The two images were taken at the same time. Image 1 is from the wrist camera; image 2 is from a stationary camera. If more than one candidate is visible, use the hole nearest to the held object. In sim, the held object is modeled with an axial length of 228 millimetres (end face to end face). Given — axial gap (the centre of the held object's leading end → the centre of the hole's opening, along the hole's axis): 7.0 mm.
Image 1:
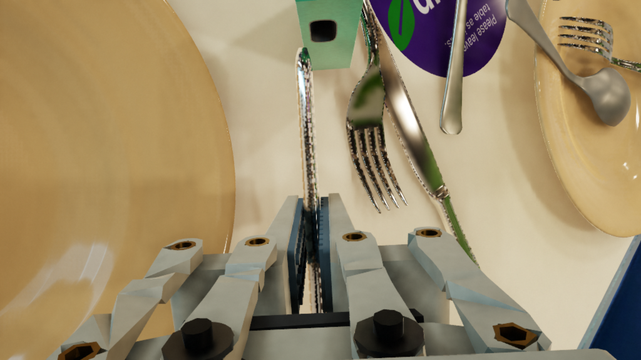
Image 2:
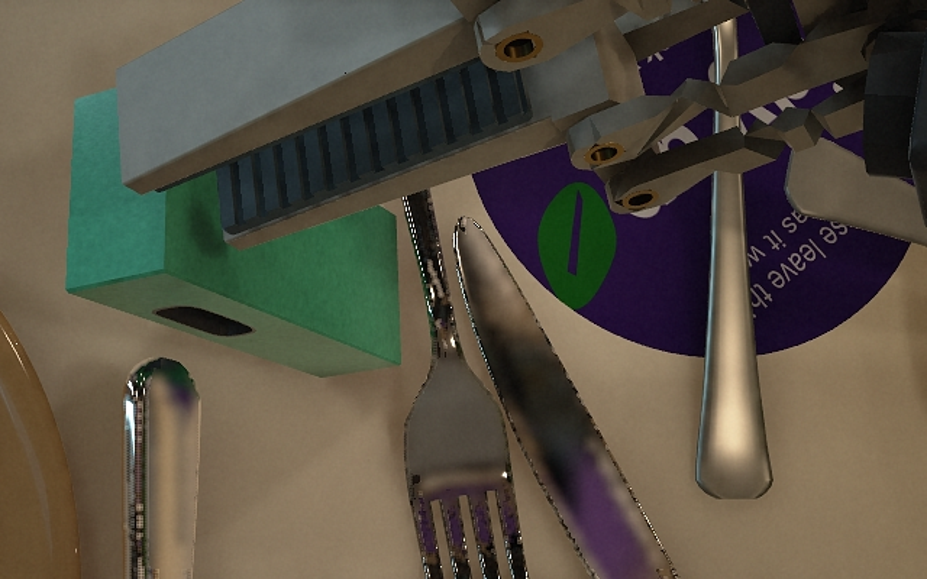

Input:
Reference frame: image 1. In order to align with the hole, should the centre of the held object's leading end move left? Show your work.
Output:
Leading end at (303, 50), hole at (323, 31)
Gap along the axis ≈ 7.0 mm
Pushed straight in, it lands at (302, 30)
Its miss has a component of 21.4 px left
Scale that way ≈ 2.76 px/mm
Offset = 21.4 / 2.76 = 7.8 mm
So: No

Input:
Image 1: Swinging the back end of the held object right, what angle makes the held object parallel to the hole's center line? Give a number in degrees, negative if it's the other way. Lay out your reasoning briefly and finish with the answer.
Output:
Leading end at (303, 50)
50 mm back along its center line: (310, 188)
If it were straight, that would be at (312, 188)
The difference has a component of 2.2 px left
At about 2.77 px/mm, that's 2.2 / 2.77 = 0.8 mm
Its back end leans asin(0.8 / 50) = 1° that way, so its leading end points right
So: 1

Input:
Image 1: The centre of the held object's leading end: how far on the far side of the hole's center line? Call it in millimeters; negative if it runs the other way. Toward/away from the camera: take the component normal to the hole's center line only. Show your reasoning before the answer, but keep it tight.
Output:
Image 1: leading end at (303, 50), hole at (323, 31)
Image 2: leading end at (164, 360), hole at (207, 321)
Let g be the gap along the axis, d the offset away from image 1's camera, and s the offset to the right in image 1
s ≈ -7.8 mm
In image 1 it looks 5.7 mm out along the axis: 0.95 g + 0.32 d + 0.01 s = 5.7
In image 2 it looks -7.8 mm across the axis (right is positive): 0.59 d + 0.81 s = -7.8
Solving: g = 6.9 mm, d = -2.5 mm
So: -2.5

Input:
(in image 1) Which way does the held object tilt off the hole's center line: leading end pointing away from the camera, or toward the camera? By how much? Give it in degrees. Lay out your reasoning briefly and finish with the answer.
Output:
If it were straight, the held object would be seen about 73° from end-on
It's seen about 74° from end-on
Its back end leans 74 - 73 = 1° away from the camera, so its leading end points toward the camera
So: Toward, 1°
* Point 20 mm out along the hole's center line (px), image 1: (327, 86)
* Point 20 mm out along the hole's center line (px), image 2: (205, 425)
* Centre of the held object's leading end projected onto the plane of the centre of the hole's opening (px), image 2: (165, 324)

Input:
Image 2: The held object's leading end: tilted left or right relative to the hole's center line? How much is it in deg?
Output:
0°

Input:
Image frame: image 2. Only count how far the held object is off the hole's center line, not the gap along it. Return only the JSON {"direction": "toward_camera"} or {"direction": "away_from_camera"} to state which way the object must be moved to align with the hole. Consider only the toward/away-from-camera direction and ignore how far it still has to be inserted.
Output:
{"direction": "toward_camera"}

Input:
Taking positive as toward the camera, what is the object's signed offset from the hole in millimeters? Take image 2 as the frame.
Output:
-2.6 mm
